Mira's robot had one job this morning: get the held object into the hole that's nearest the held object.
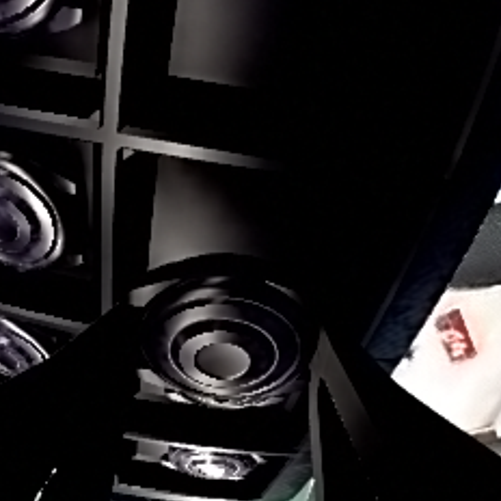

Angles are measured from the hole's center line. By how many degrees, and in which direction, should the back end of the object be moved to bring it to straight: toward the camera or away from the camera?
6°, away from the camera

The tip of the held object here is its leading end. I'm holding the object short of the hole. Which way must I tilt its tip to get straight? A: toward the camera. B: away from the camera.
A

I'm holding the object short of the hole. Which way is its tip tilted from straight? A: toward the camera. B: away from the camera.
B

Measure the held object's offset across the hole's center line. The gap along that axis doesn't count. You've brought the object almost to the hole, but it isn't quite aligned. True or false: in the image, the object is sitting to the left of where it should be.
True

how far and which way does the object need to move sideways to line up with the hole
7.2 mm right

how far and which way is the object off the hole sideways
7.2 mm left

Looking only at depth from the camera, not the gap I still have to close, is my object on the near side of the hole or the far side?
It's on the far side.

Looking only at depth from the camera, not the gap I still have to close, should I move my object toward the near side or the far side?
Toward the near side.
